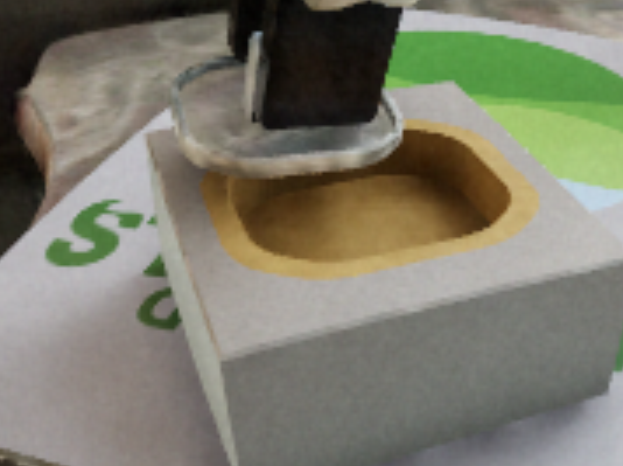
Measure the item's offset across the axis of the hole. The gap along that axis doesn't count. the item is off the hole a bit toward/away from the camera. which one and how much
away, 14.6 mm

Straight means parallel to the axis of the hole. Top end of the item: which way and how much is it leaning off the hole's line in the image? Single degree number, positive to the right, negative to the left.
8°

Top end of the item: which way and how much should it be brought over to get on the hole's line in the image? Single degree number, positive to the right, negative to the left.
-8°

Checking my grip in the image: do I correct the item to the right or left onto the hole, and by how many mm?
Right, 14.3 mm

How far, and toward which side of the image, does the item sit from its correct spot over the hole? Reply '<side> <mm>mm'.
left 14.3mm

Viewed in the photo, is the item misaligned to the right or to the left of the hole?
Left

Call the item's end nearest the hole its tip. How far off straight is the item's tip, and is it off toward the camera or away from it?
8°, away from the camera
